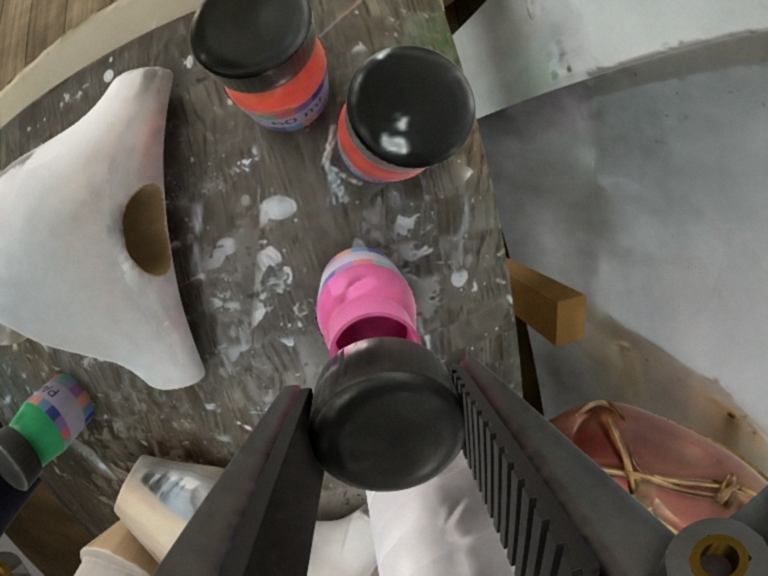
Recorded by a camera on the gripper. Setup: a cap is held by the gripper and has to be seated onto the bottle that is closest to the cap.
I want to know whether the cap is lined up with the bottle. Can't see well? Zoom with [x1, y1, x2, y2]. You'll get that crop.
[260, 250, 520, 510]
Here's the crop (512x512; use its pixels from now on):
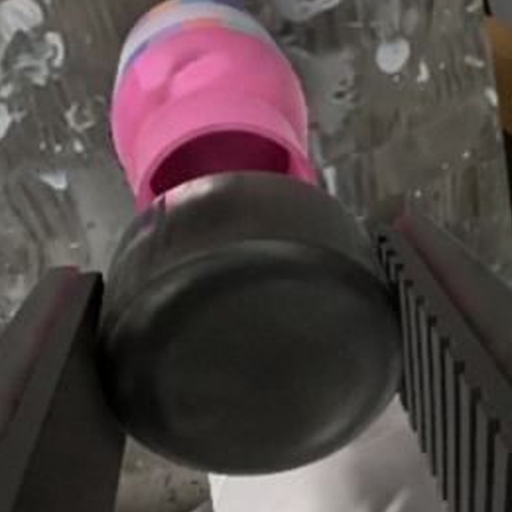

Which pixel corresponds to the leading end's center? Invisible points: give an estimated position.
[243, 292]

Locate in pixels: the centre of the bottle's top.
[228, 209]

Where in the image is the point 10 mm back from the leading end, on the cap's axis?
[249, 339]

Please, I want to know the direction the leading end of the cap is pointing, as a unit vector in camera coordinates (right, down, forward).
[-0.07, -0.28, 0.96]

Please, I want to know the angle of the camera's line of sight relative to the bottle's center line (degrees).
27

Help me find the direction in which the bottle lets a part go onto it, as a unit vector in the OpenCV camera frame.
[-0.12, -0.27, 0.96]

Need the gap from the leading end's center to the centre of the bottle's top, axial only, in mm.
18.5

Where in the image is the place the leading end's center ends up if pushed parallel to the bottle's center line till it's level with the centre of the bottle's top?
[229, 226]

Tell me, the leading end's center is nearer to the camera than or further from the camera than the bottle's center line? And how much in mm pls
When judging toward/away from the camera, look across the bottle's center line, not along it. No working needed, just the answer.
3.0 mm further

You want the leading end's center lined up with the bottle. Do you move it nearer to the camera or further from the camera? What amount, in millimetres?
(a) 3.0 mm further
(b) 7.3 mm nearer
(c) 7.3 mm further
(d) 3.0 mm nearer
d

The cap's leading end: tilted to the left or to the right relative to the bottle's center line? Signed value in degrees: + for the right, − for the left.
3

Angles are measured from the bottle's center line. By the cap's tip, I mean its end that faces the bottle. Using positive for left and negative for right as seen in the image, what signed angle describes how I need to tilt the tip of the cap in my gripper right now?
3°
